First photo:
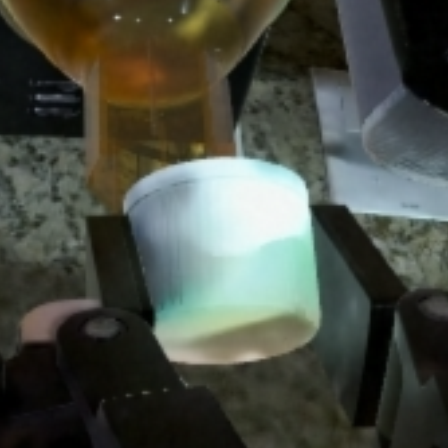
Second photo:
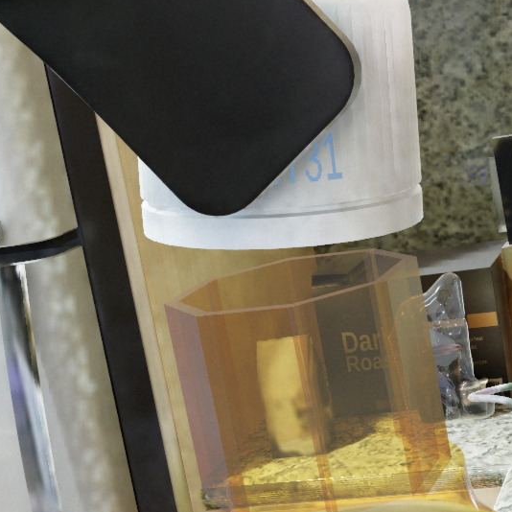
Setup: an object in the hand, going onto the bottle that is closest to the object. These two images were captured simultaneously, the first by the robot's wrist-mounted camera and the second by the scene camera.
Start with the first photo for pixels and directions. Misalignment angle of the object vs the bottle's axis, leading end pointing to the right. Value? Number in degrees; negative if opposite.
1

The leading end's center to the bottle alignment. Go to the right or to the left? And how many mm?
left, 9 mm

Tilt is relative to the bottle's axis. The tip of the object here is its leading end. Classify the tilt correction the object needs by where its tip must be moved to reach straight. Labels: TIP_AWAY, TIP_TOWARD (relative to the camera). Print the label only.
TIP_AWAY
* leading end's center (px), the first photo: [215, 200]
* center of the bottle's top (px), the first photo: [161, 181]
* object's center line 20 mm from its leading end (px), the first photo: [221, 311]
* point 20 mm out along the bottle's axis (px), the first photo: [167, 283]
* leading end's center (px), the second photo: [284, 223]
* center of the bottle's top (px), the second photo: [290, 279]
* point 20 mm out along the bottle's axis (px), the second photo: [254, 90]
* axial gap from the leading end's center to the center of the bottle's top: 5 mm
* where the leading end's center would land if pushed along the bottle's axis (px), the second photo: [291, 264]
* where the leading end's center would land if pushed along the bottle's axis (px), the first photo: [212, 177]

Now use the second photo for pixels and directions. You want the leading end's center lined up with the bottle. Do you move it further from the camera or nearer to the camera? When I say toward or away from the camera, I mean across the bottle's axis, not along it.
nearer

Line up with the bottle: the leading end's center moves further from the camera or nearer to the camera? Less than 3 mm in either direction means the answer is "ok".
nearer

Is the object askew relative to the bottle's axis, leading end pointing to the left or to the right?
left
